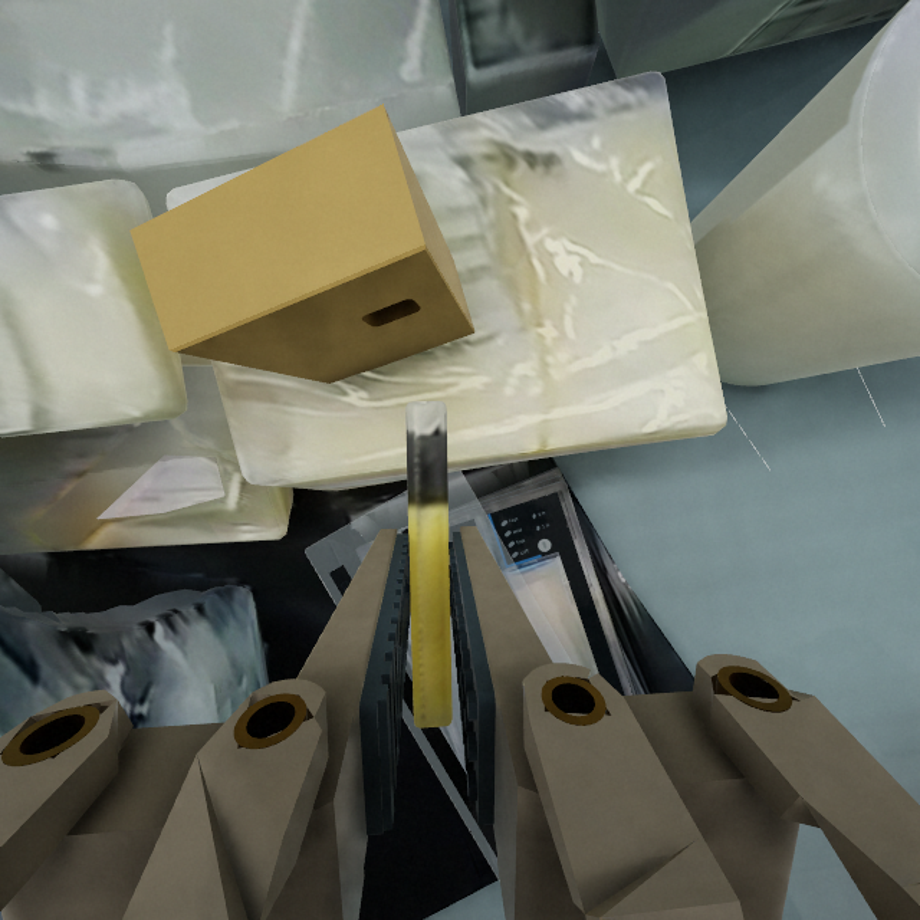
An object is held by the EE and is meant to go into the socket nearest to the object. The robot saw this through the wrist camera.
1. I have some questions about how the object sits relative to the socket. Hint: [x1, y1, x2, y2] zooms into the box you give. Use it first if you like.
[200, 200, 560, 560]
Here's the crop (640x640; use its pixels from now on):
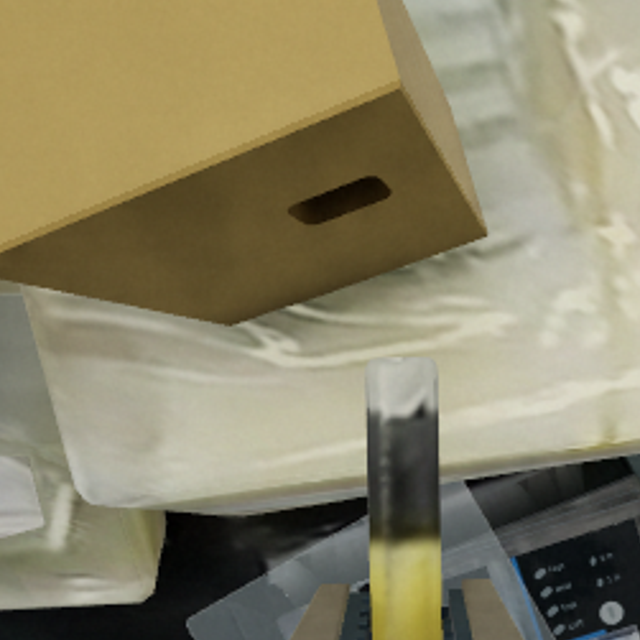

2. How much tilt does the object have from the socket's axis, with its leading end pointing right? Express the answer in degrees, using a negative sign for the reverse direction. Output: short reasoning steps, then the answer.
Leading end at [401, 358]
30 mm back along its center line: [406, 570]
If it were straight, that would be at [464, 563]
The difference has a component of 57.5 px left
At about 7.08 px/mm, that's 57.5 / 7.08 = 8.1 mm
Its rear end leans asin(8.1 / 30) = 16° that way, so its leading end points right
Answer: 16

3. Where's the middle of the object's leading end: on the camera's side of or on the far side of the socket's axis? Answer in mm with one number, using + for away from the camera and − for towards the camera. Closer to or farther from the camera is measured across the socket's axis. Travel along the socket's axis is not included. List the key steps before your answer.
Leading end at [401, 358], socket at [340, 202]
Gap along the axis ≈ 21.8 mm
Pushed straight in, it lands at [355, 205]
Its miss has a component of 7.7 px away from the camera
Scale that way ≈ 2.69 px/mm
Offset = 7.7 / 2.69 = 2.9 mm
Answer: 2.9

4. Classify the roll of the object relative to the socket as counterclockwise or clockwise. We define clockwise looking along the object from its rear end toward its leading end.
Clockwise

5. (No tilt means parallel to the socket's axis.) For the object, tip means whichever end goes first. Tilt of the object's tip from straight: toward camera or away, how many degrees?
Toward, 3°

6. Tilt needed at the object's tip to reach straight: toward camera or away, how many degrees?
Away, 3°
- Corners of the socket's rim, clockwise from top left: [281, 209], [375, 172], [395, 195], [310, 227]
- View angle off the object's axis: 86°
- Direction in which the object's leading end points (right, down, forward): [-0.02, -1.00, -0.07]
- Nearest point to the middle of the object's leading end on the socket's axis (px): [388, 359]
